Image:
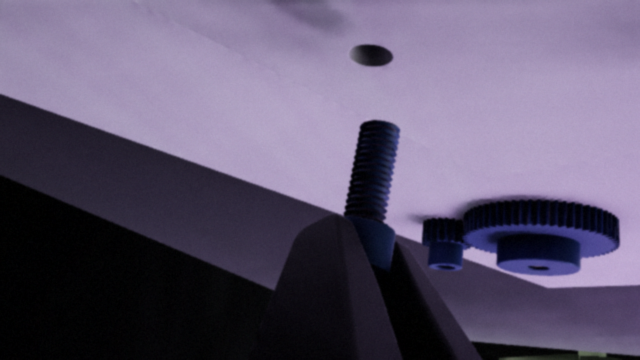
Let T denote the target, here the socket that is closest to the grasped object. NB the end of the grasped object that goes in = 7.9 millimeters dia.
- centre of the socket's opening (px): (370, 56)
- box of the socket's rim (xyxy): [348, 45, 392, 66]
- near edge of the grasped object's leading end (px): (381, 120)
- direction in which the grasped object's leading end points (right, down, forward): [0.19, -0.93, 0.31]
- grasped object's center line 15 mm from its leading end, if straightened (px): (373, 202)
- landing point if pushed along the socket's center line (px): (387, 57)
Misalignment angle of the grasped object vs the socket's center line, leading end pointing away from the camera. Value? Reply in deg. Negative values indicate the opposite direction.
1
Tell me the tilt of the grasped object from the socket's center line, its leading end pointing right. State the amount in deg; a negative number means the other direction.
4
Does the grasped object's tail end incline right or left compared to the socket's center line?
left
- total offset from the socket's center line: 3.4 mm
